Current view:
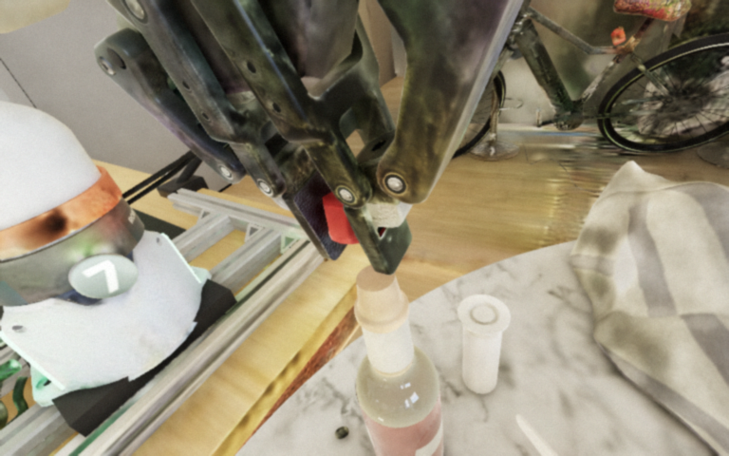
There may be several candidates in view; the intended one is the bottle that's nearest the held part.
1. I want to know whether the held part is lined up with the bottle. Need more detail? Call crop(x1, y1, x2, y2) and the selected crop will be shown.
crop(290, 200, 430, 340)
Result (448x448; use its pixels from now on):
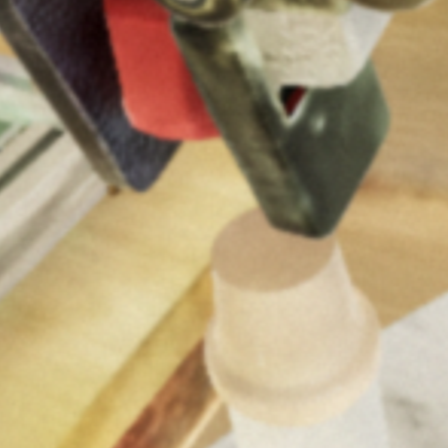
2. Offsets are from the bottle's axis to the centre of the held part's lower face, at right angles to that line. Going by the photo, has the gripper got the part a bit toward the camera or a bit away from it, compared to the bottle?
A bit away from the camera, 1 mm.
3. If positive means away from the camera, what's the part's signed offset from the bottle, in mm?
+1 mm
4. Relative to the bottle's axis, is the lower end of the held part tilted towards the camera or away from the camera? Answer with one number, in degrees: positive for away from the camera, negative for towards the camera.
-9
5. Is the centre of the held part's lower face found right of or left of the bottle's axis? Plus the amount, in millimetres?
3 mm left
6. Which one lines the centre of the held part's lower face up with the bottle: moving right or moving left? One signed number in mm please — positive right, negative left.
3
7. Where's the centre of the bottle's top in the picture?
[272, 245]
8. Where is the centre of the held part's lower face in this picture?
[218, 93]
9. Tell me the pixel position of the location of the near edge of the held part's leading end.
[227, 137]
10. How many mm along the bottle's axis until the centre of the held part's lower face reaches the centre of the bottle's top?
26 mm
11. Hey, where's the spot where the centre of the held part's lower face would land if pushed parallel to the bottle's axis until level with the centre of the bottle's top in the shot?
[252, 245]
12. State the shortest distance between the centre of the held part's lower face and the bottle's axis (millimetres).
3
